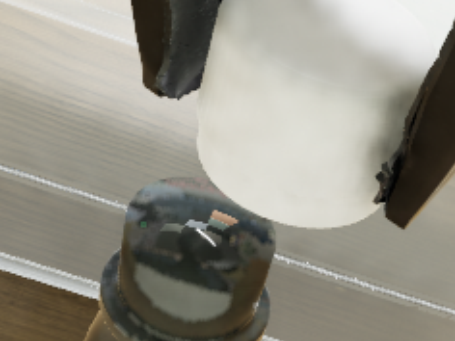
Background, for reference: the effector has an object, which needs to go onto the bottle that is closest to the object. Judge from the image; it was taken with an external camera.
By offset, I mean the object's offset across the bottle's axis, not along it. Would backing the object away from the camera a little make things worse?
Yes
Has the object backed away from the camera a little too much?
Yes
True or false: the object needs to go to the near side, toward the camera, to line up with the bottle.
True
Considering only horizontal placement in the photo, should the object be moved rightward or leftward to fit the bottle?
It should be moved leftward.
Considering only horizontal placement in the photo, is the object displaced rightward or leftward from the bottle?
It's displaced rightward.
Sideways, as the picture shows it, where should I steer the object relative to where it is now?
Further left
